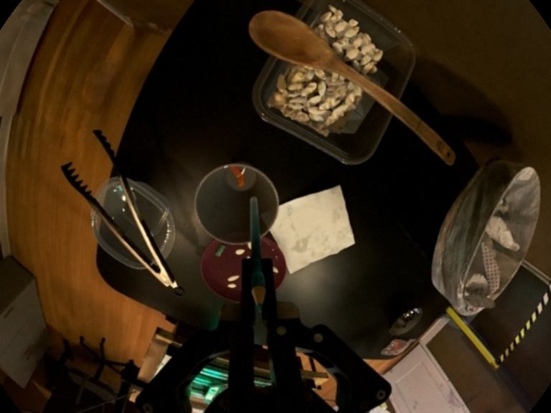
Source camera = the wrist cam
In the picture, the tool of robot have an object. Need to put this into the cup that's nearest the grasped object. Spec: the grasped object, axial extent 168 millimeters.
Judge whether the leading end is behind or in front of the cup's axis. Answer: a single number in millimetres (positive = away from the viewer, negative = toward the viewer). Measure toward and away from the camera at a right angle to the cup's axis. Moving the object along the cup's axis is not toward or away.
-9.7
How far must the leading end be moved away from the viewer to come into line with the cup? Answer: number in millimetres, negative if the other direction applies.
+9.7
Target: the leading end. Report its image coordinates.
[253, 199]
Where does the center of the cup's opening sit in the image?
[236, 206]
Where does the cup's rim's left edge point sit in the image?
[195, 205]
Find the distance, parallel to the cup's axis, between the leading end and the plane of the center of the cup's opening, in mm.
Can't tell exactly from this far: about 0 to 16 mm. A closer look would settle it.
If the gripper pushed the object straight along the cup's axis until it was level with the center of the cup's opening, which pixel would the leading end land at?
[253, 199]
